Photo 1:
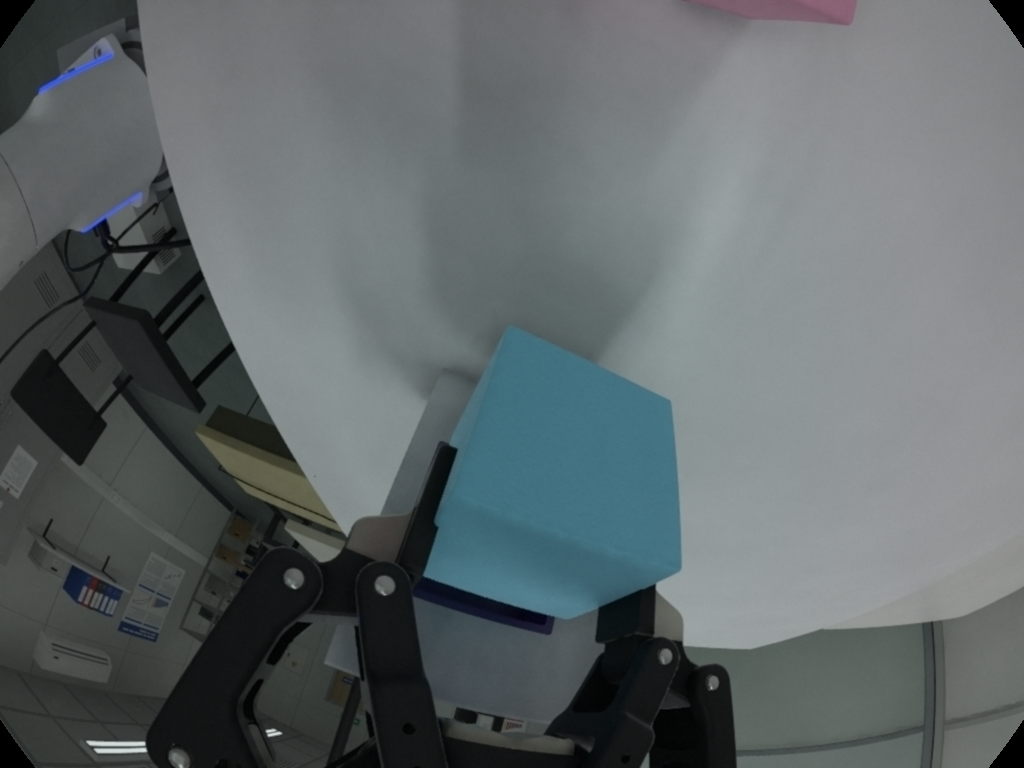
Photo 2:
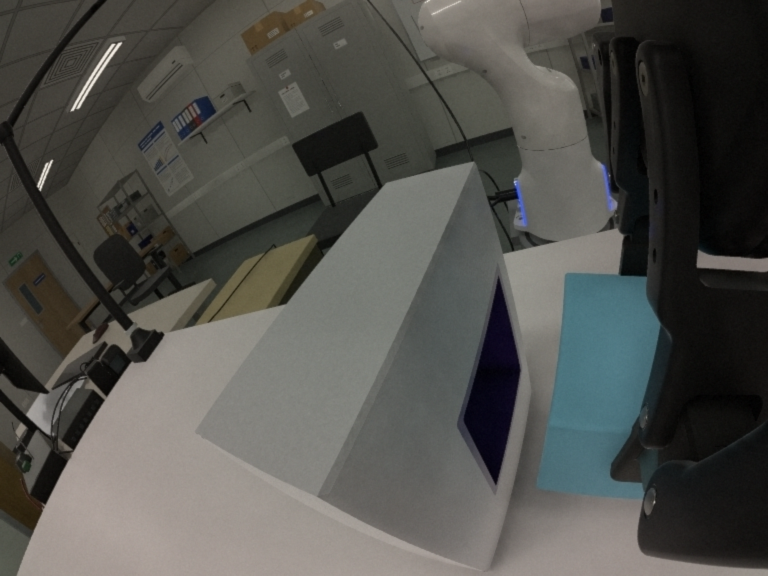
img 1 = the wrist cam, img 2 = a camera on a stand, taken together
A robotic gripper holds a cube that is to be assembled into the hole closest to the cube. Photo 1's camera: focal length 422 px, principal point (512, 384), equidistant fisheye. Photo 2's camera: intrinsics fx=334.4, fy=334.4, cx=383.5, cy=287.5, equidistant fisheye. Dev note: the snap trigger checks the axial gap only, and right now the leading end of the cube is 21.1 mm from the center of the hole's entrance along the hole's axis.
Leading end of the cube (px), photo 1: (507, 523)
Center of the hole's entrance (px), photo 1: (491, 536)
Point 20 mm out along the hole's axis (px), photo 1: (506, 522)
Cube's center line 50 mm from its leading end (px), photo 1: (573, 456)
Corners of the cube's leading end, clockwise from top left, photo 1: (453, 430), (585, 483), (568, 620), (404, 569)
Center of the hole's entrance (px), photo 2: (501, 387)
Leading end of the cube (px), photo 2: (555, 388)
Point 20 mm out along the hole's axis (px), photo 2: (552, 388)
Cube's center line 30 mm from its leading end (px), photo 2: (632, 394)
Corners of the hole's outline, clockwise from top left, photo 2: (498, 273), (520, 369), (496, 486), (462, 420)
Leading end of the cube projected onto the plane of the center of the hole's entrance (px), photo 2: (500, 387)
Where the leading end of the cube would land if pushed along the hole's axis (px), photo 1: (492, 537)
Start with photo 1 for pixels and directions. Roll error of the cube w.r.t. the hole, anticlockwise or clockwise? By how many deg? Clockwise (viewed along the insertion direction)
0.0 deg
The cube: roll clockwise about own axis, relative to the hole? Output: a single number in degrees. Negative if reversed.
0.0
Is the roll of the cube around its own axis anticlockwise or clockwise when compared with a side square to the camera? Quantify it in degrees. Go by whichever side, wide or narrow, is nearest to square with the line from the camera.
Anticlockwise, 28.6 deg
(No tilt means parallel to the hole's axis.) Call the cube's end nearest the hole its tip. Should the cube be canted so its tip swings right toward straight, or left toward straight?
Right
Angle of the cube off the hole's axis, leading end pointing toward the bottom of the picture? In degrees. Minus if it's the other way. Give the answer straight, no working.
5.0
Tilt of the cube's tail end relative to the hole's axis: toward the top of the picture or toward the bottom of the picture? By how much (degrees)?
Up, 5.0 deg
